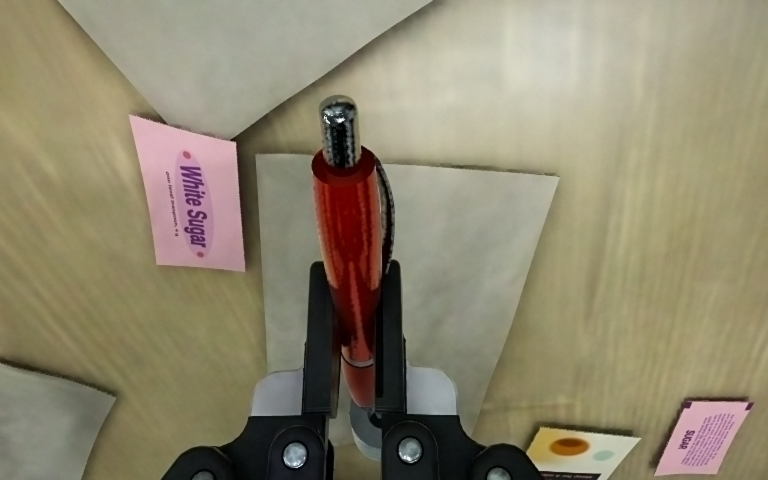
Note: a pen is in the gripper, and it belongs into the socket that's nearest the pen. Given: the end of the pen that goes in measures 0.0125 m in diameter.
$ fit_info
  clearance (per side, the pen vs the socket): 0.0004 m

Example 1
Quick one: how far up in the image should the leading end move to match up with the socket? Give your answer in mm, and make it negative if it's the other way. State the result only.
0.8
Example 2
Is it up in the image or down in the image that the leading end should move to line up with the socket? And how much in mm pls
0.8 mm up
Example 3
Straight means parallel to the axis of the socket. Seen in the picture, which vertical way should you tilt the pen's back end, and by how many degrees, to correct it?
Down, 6°
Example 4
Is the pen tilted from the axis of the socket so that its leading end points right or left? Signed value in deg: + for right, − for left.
1
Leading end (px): [367, 406]
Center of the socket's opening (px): [383, 411]
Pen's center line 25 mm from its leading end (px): [365, 382]
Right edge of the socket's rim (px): [400, 411]
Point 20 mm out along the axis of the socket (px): [384, 400]
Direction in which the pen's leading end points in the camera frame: [0.01, 0.61, 0.79]
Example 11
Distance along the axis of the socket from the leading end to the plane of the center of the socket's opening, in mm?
Hard to tell from nearly end-on: about 0 to 18 mm. A look from the side would help.
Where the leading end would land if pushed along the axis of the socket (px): [368, 413]
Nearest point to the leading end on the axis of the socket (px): [384, 404]
